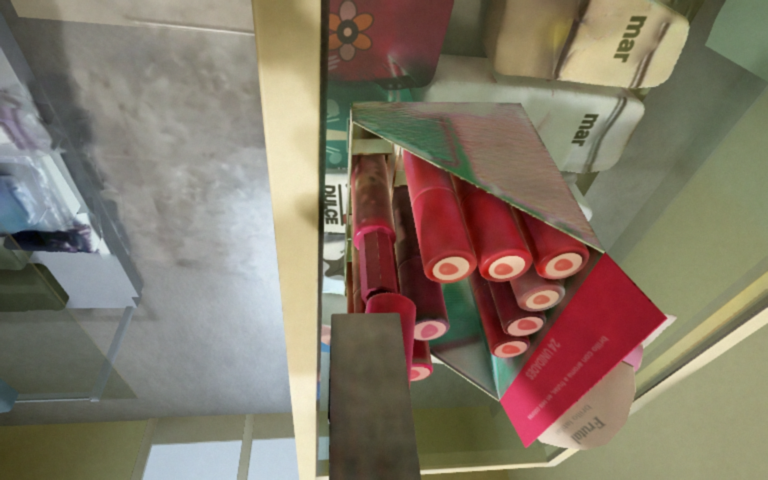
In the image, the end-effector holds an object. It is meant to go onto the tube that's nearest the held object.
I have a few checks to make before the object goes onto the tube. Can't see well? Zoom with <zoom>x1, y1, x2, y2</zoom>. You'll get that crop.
<zoom>320, 250, 420, 350</zoom>
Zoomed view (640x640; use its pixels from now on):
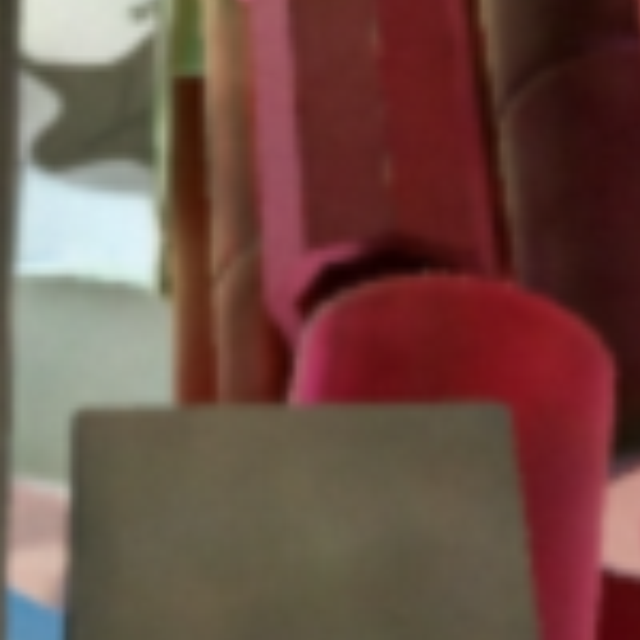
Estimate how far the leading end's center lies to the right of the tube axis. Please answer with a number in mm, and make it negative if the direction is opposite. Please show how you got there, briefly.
Leading end at [457, 362], tube at [383, 303]
Gap along the axis ≈ 4.6 mm
Pushed straight on, it lands at [449, 292]
Its miss has a component of 66.5 px to the right
Scale that way ≈ 18.25 px/mm
Offset = 66.5 / 18.25 = 3.6 mm
Answer: 3.6
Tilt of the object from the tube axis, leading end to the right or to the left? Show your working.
Leading end at [457, 362]
10 mm back along its center line: [436, 526]
If it were straight, that would be at [476, 527]
The difference has a component of 39.5 px to the left
At about 19.62 px/mm, that's 39.5 / 19.62 = 2.0 mm
Its tail end leans asin(2.0 / 10) = 12° that way, so its leading end points to the right
Answer: Right
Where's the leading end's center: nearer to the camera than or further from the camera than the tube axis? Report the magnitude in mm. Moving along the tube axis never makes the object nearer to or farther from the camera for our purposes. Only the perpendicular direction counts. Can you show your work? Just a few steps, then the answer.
Leading end at [457, 362], tube at [383, 303]
Gap along the axis ≈ 4.6 mm
Pushed straight on, it lands at [449, 292]
Its miss has a component of 4.8 px nearer to the camera
Scale that way ≈ 10.5 px/mm
Offset = 4.8 / 10.5 = 0.5 mm
Answer: 0.5 mm nearer
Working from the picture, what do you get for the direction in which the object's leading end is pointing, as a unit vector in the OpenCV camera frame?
[0.12, -0.73, 0.68]
